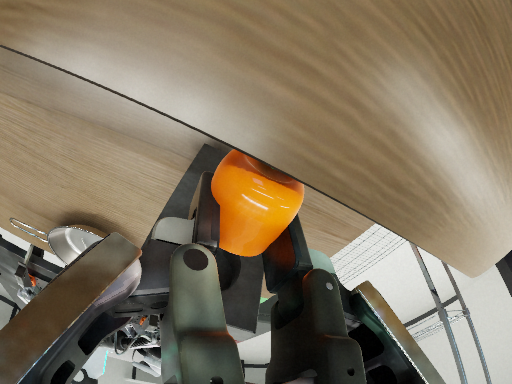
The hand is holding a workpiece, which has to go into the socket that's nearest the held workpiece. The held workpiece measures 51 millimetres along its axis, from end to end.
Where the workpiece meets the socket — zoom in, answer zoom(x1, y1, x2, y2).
zoom(100, 110, 340, 350)
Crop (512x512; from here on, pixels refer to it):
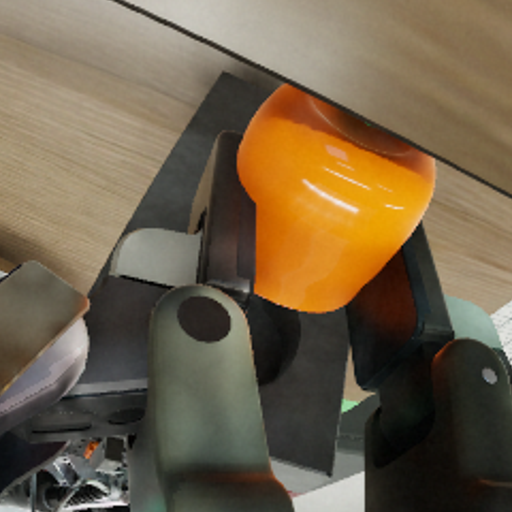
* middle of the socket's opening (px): (232, 319)
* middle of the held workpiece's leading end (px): (287, 246)
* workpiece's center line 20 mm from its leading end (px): (329, 177)
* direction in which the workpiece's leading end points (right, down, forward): [-0.42, 0.68, 0.60]
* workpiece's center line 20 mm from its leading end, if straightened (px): (331, 177)
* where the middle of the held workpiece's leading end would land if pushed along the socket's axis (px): (235, 328)

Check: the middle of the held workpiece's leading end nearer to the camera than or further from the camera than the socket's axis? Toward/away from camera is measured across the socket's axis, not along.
nearer

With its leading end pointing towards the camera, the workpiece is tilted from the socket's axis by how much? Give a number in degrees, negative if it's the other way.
-1

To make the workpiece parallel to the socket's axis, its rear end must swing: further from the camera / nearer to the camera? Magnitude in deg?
1° further
